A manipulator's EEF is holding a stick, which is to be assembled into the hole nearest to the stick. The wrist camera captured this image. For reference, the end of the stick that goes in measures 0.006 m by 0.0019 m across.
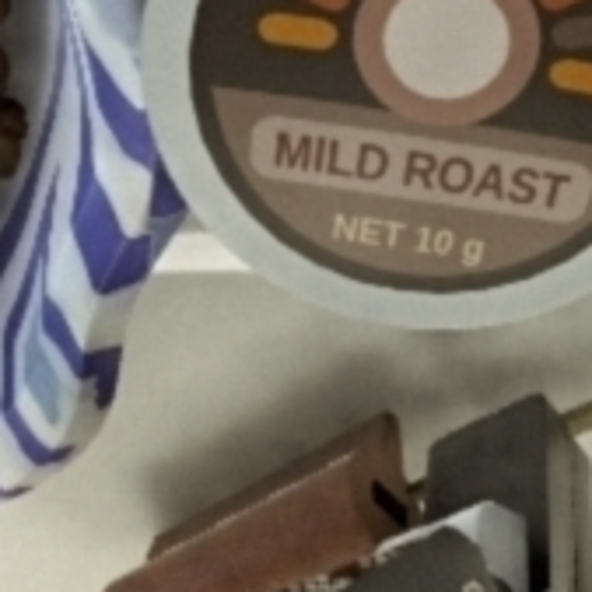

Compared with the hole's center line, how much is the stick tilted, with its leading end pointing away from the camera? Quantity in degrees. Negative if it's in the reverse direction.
0.7
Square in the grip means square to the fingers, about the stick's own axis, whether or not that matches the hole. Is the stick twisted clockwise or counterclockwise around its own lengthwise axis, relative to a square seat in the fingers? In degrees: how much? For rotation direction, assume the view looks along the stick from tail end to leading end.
Unclear from this view: somewhere between 0.0 deg and 45.0 deg counterclockwise. A closer look or another angle would help.
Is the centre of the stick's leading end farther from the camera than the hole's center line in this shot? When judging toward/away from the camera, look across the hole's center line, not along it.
yes
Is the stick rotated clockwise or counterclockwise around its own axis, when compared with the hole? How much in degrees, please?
Hard to tell from this view: somewhere between 12.0 deg clockwise and 32.0 deg counterclockwise. A closer look or another angle would help.
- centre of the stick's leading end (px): [415, 495]
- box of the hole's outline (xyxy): [371, 476, 408, 532]
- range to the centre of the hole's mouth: 14.5 cm
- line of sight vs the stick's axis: 63.2 deg
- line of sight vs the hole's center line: 62.3 deg
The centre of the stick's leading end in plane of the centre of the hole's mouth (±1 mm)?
yes
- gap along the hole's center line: 0 mm
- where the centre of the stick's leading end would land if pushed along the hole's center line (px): [413, 495]
